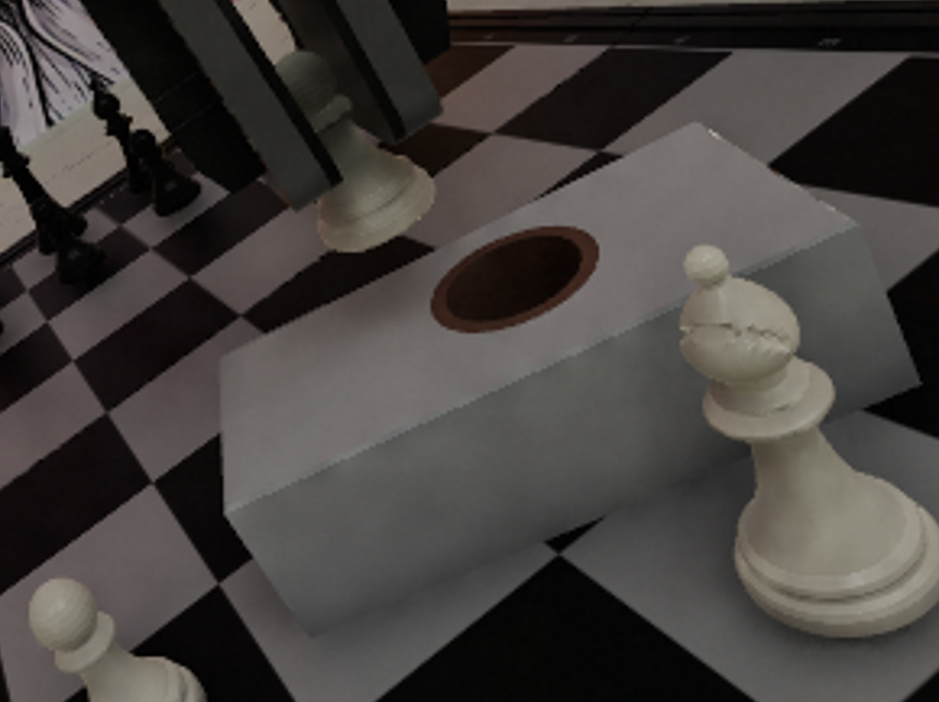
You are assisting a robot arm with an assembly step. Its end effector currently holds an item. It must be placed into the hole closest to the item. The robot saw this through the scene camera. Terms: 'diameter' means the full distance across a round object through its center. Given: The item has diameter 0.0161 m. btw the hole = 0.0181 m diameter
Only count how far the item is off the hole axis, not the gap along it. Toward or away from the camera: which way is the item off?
Away from the camera
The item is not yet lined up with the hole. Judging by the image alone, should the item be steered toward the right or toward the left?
Toward the right
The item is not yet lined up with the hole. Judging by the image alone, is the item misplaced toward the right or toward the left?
Toward the left
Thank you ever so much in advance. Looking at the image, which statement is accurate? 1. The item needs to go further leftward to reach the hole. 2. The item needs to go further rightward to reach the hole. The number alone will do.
2
